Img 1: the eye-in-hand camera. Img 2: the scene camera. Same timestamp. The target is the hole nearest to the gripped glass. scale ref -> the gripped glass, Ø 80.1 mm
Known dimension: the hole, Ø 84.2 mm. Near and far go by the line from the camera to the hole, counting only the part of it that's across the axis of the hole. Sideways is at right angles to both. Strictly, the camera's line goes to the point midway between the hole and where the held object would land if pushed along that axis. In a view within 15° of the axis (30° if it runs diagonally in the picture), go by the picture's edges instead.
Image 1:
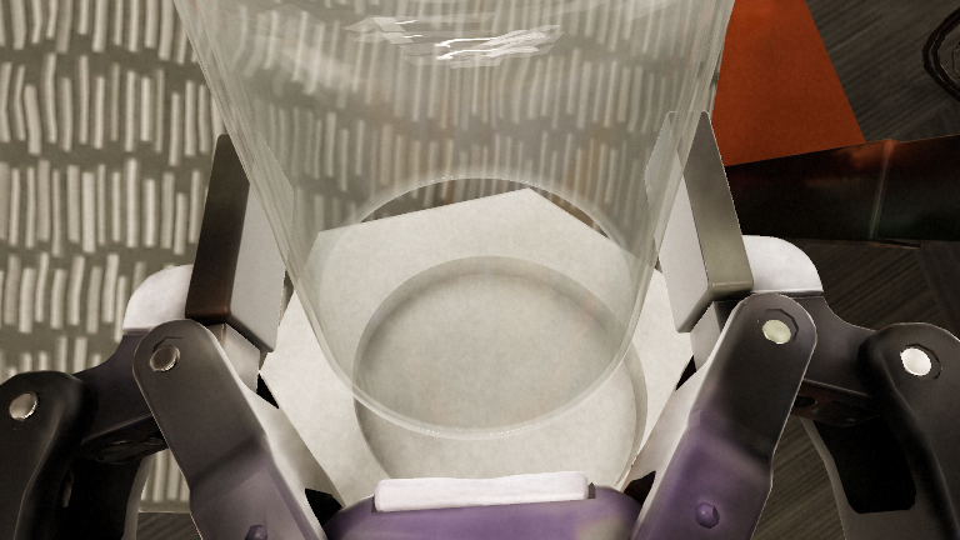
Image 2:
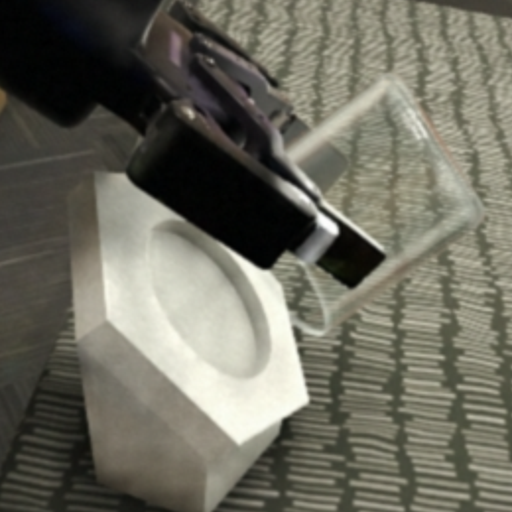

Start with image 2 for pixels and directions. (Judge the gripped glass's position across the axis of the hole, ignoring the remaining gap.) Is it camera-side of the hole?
No.
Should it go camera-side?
Yes.
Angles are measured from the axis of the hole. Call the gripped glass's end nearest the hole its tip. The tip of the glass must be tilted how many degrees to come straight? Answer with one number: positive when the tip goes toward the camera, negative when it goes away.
-7°
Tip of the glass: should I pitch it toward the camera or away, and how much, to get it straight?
Away, 7°
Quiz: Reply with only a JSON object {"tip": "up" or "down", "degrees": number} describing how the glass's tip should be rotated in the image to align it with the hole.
{"tip": "up", "degrees": 3}
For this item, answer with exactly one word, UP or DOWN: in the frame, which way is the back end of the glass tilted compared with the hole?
UP
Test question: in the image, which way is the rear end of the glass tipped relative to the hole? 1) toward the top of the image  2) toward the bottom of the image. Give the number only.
1
